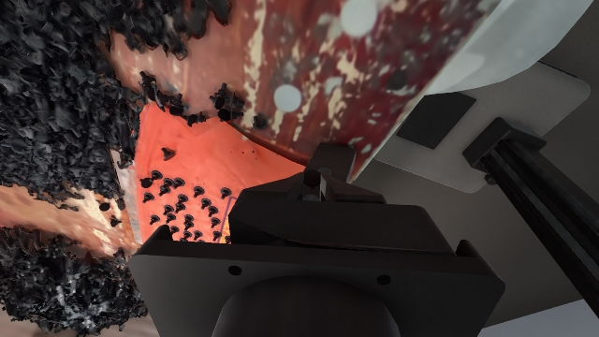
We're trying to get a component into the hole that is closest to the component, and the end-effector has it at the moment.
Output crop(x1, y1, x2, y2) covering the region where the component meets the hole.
crop(270, 140, 370, 240)
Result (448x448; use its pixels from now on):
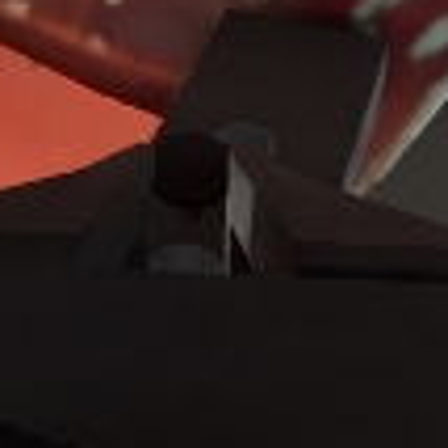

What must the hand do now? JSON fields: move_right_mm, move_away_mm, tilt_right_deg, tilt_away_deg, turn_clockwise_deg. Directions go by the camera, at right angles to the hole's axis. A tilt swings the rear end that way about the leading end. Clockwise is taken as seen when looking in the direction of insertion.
{"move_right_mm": -0.2, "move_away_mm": 2.2, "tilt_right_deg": 0, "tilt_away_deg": 12, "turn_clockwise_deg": 0}
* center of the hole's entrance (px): (186, 269)
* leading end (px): (189, 215)
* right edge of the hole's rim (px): (218, 271)
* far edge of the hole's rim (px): (186, 246)
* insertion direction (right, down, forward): [0.00, 0.78, 0.62]
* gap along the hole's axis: 14.9 mm
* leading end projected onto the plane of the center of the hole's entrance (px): (187, 278)
